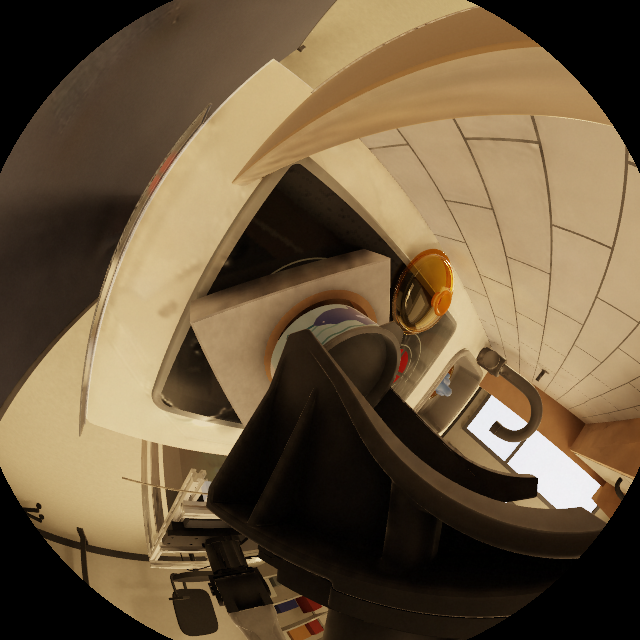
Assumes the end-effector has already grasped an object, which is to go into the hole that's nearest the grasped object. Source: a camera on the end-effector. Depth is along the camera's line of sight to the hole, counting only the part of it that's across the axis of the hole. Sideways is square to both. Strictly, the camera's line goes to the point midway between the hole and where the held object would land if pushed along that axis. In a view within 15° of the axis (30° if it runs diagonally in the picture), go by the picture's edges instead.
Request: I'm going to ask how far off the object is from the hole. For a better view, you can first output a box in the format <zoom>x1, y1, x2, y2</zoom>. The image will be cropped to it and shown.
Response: <zoom>200, 230, 420, 450</zoom>
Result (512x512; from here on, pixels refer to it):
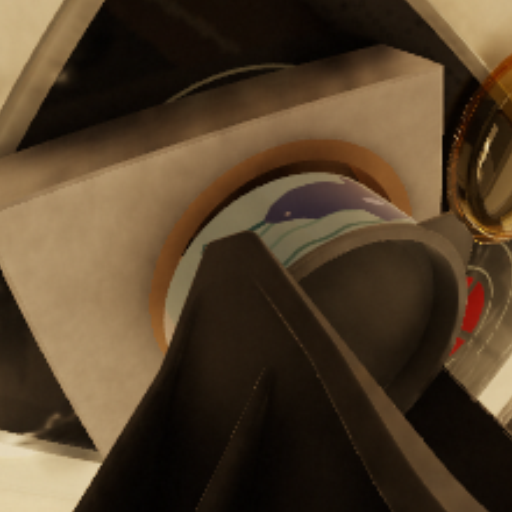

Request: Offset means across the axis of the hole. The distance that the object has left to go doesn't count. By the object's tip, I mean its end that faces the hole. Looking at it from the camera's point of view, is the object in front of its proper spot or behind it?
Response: front

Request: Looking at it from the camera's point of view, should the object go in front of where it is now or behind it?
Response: behind

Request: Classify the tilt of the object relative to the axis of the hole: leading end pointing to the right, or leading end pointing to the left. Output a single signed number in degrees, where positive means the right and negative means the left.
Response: -1.1
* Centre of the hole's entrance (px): (294, 280)
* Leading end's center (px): (289, 295)
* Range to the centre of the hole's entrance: 15.0 cm
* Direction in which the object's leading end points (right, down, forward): [-0.47, -0.42, 0.78]
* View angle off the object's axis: 45.5°
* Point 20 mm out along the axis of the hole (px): (333, 323)
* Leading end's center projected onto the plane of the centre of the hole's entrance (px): (274, 277)
